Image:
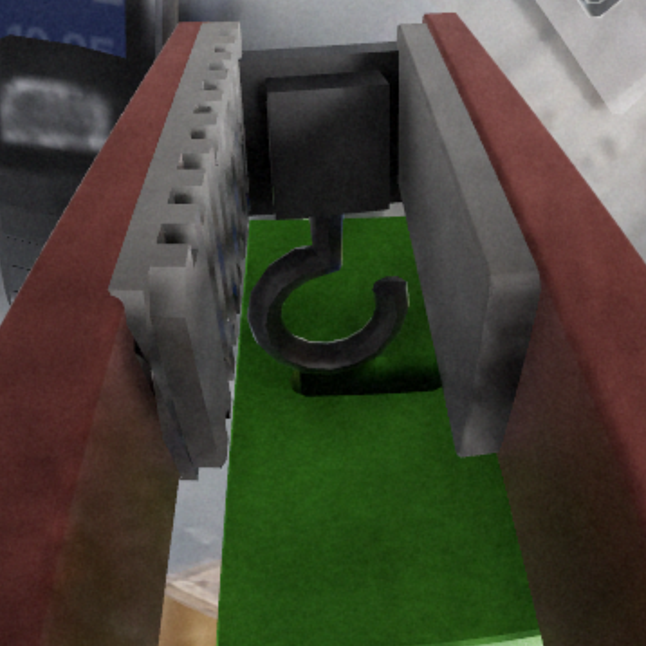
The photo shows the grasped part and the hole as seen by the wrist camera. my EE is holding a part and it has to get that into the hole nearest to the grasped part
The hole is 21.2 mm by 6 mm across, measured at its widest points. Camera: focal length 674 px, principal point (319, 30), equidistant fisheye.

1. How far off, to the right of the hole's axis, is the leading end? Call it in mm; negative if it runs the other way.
-5.0
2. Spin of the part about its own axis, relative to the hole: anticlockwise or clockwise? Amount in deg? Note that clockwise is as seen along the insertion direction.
Anticlockwise, 7°
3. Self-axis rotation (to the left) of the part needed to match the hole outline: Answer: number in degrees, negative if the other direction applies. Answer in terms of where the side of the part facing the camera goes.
+7
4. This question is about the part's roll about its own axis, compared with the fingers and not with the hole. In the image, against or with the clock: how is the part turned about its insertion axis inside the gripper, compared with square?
against the clock
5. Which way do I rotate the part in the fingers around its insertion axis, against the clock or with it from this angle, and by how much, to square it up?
With the clock, 6°
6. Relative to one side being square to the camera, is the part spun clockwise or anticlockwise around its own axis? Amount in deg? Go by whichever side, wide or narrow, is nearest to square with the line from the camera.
Anticlockwise, 7°
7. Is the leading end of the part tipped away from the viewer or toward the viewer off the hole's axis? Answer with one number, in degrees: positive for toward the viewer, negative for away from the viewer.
+17
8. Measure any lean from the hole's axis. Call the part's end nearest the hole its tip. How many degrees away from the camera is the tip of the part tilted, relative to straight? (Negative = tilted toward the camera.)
-17°
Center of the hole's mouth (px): (368, 375)
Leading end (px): (331, 370)
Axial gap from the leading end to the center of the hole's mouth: 1.7 mm
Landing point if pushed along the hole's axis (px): (331, 376)
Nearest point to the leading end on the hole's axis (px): (369, 369)
